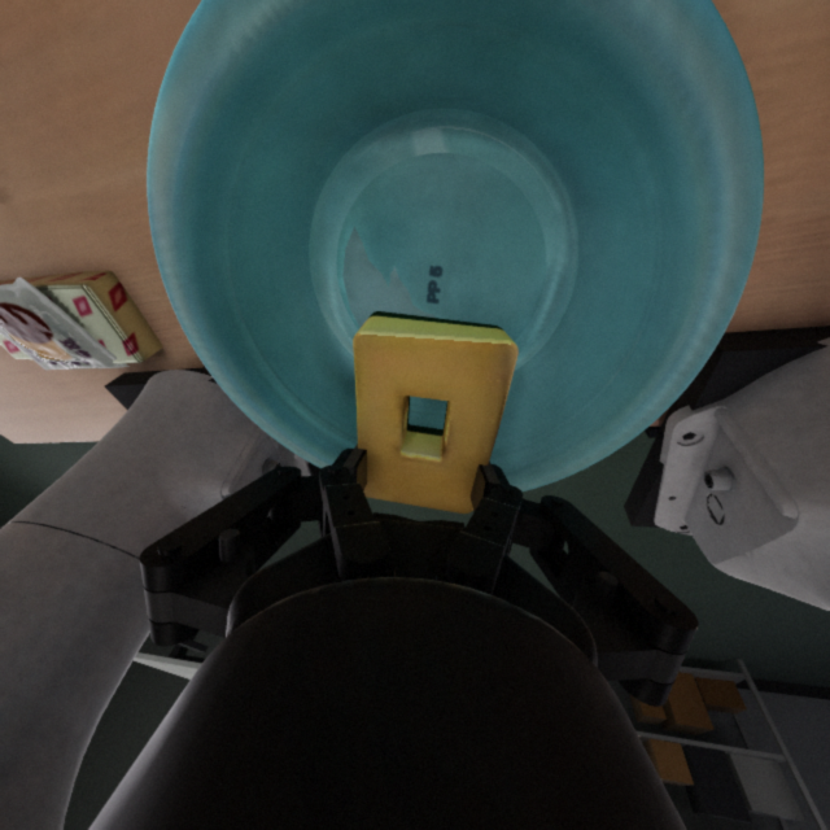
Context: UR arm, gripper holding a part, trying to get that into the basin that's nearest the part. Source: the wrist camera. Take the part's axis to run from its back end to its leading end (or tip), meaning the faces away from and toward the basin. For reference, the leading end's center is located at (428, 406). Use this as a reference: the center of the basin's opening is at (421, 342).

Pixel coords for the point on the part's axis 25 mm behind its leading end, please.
(423, 433)
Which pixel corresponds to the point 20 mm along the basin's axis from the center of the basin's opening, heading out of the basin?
(415, 363)
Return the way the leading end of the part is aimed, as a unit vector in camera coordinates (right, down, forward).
[0.12, -0.55, 0.83]
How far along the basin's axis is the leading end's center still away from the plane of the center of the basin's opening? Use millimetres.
8.5 mm
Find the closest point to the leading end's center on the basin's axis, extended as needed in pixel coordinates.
(419, 350)
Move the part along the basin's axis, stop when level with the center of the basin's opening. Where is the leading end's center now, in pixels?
(430, 397)
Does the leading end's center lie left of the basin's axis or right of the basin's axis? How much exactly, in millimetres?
Right, 11.0 mm
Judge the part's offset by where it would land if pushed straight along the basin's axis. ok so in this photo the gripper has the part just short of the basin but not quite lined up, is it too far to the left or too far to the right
too far to the right
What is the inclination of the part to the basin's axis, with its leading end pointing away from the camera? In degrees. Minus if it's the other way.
8
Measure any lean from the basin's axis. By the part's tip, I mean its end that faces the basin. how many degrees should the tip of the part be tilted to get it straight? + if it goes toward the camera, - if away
+8°
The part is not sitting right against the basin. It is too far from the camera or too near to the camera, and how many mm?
Too far from the camera, by 33.0 mm.
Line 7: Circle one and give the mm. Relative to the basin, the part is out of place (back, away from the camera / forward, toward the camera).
Back, away from the camera, 33.0 mm
